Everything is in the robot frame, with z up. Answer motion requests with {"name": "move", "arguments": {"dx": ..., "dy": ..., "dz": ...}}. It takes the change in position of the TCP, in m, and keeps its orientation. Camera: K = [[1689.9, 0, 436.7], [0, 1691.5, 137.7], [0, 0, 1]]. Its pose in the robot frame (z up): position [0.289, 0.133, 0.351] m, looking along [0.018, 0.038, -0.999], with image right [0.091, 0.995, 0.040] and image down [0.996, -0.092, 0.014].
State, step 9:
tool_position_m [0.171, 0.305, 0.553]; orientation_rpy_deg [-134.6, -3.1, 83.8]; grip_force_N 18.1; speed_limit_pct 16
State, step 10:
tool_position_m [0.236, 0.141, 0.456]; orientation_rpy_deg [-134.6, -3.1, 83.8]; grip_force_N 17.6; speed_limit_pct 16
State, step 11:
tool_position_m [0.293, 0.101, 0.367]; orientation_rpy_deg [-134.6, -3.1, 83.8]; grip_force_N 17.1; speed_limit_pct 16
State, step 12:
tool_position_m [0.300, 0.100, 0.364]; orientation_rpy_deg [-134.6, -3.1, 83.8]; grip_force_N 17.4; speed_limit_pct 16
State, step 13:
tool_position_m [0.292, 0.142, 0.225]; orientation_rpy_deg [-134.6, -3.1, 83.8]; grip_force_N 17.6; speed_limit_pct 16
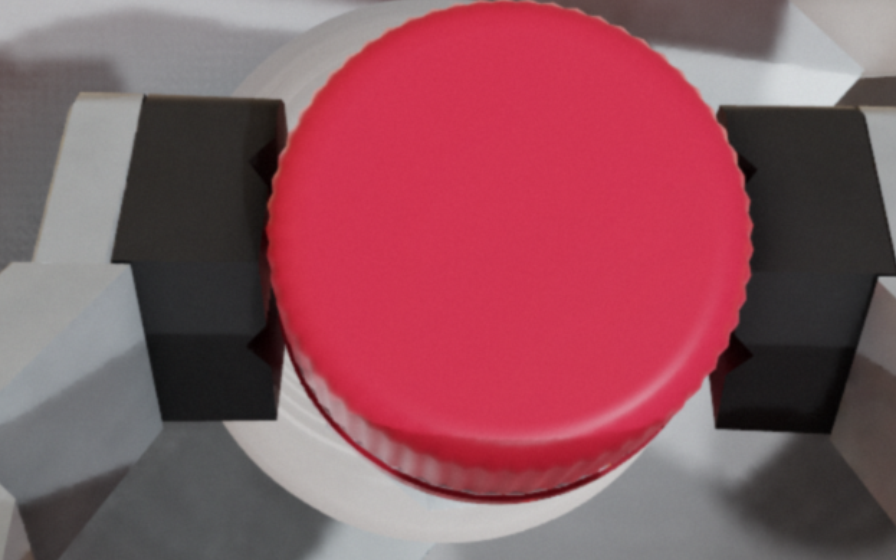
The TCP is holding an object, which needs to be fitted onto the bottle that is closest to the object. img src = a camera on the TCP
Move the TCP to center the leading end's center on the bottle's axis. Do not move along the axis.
{"name": "move", "arguments": {"dx": 0.005, "dy": -0.001, "dz": 0.000}}

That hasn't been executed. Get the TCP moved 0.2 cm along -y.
{"name": "move", "arguments": {"dx": 0.000, "dy": -0.002, "dz": 0.000}}

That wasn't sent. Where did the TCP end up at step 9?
[0.171, 0.305, 0.553]
